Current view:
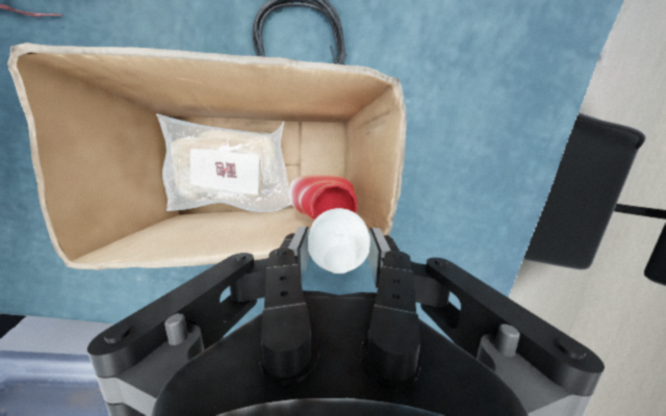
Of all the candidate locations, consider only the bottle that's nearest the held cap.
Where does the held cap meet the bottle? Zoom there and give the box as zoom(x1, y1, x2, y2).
zoom(230, 150, 380, 300)
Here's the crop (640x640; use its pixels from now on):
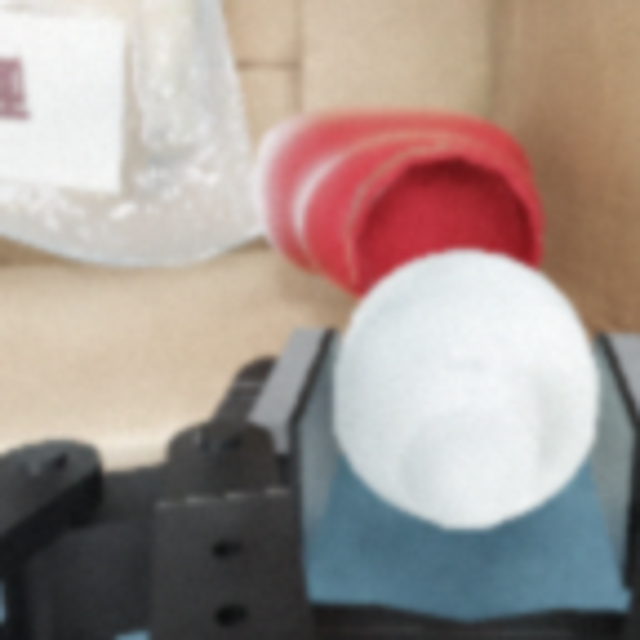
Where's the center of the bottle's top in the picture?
(447, 247)
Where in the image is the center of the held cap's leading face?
(465, 369)
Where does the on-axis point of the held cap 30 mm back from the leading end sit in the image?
(465, 450)
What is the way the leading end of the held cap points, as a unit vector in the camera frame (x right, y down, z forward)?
[0.02, -0.25, 0.97]
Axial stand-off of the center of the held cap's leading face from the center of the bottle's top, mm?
Can't tell exactly when looking along the axis: probably 2 to 20 mm. A side view would help.
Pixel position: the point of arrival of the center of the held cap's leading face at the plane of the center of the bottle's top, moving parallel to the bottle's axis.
(448, 343)
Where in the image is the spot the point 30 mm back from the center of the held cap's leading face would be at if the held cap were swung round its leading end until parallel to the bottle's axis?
(505, 434)
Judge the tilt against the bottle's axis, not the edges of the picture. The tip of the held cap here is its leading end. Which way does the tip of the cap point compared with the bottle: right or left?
Right
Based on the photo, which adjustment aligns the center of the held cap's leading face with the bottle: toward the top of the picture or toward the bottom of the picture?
Up
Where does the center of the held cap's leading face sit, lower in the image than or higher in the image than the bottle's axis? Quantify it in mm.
Lower, 18 mm
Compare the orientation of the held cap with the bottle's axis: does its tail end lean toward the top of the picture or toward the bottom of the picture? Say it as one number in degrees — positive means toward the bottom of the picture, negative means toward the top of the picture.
4.2
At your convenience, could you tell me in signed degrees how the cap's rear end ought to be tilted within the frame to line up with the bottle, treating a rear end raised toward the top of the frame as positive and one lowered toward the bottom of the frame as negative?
+4.2°
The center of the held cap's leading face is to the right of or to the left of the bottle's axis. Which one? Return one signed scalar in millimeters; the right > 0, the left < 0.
0
